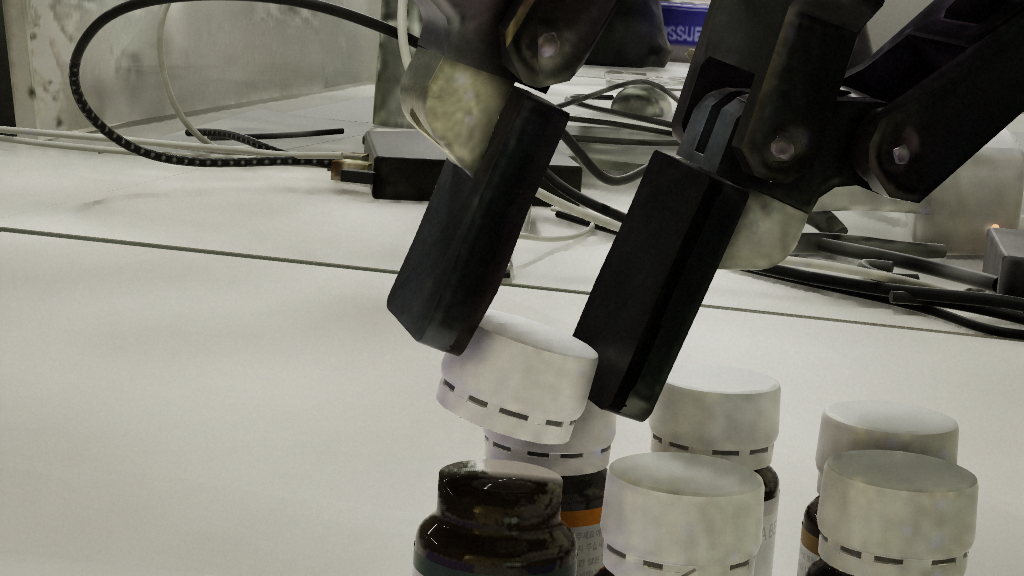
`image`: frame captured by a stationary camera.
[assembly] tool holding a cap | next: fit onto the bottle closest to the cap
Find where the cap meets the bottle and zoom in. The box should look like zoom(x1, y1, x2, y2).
zoom(410, 290, 640, 520)
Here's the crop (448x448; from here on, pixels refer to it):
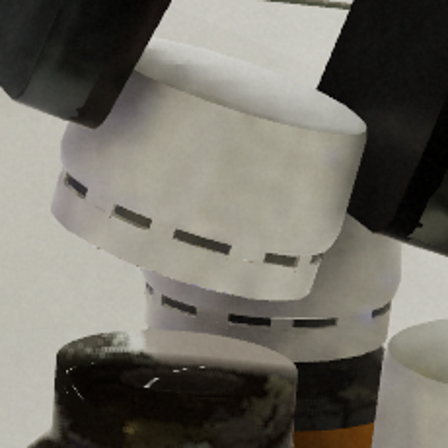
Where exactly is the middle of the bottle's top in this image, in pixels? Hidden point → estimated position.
[177, 363]
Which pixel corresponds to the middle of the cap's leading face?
[179, 249]
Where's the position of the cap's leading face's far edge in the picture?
[181, 219]
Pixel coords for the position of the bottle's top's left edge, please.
[55, 355]
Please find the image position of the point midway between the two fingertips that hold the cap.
[210, 152]
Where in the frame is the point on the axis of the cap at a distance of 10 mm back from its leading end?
[220, 125]
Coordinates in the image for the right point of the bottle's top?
[299, 371]
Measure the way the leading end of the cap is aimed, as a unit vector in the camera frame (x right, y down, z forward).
[-0.31, 0.94, 0.15]
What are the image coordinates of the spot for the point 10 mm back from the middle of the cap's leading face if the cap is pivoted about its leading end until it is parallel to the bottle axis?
[188, 119]
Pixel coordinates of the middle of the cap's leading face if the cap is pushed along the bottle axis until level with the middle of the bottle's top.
[172, 354]
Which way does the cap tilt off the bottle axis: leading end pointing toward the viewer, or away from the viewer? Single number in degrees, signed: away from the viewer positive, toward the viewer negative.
-1
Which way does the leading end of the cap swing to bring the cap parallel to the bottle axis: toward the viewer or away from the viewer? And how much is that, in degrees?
away, 1 degree
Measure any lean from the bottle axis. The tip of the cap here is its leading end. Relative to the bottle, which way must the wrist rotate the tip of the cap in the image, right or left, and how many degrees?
Right, 14 degrees
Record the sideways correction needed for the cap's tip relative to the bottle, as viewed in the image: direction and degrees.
Right, 14°
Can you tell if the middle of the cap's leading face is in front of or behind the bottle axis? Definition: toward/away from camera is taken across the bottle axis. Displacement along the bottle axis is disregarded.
behind
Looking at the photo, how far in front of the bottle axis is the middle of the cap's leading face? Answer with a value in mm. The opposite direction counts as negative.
-2.3
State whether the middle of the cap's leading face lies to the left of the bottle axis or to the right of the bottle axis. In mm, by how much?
left, 0.4 mm
